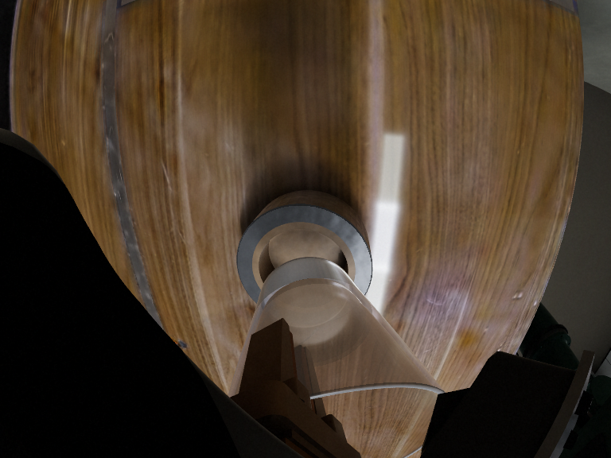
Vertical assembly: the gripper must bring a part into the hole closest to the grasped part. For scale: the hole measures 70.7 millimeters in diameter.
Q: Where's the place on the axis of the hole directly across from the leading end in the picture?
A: x=294, y=301

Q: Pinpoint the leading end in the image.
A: x=306, y=295

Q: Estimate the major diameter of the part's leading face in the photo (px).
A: 91

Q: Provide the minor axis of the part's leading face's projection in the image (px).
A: 72

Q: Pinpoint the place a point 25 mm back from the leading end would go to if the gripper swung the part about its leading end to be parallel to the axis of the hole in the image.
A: x=301, y=319

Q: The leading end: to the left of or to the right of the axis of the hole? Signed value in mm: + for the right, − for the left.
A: 6.9

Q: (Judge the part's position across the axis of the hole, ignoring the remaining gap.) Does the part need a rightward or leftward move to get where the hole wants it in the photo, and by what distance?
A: Leftward, 6.9 mm

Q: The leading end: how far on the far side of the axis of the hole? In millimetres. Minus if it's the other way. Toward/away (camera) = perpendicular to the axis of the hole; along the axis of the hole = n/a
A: -6.9

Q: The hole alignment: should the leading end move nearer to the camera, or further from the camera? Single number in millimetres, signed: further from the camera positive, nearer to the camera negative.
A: 6.9

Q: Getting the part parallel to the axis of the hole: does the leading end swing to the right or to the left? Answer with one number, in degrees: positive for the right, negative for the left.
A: 14

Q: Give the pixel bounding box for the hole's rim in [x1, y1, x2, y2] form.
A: [258, 229, 348, 307]

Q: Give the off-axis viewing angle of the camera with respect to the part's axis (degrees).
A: 37

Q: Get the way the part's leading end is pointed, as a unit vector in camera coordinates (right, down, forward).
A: [-0.11, -0.40, 0.91]

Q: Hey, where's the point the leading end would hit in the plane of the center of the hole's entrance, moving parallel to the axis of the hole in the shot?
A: x=313, y=266

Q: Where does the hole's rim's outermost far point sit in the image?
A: x=294, y=306

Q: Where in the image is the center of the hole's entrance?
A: x=302, y=271

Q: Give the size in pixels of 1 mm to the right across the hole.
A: 1.3
